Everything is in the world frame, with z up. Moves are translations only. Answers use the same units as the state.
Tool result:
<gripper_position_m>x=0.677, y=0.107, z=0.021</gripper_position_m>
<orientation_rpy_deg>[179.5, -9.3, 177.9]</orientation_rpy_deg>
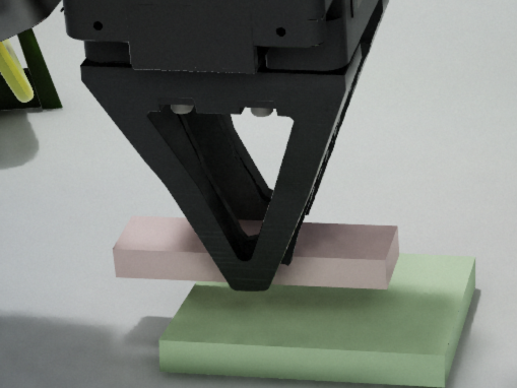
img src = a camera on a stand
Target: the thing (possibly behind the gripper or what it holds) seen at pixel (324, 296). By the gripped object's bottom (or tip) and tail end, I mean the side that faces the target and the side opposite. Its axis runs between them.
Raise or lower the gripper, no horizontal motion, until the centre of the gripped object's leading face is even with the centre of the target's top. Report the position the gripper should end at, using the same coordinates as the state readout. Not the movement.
x=0.677, y=0.107, z=0.012
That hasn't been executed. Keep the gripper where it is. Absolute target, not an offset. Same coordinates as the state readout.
x=0.677, y=0.107, z=0.021
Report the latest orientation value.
[179.5, -9.3, 177.9]
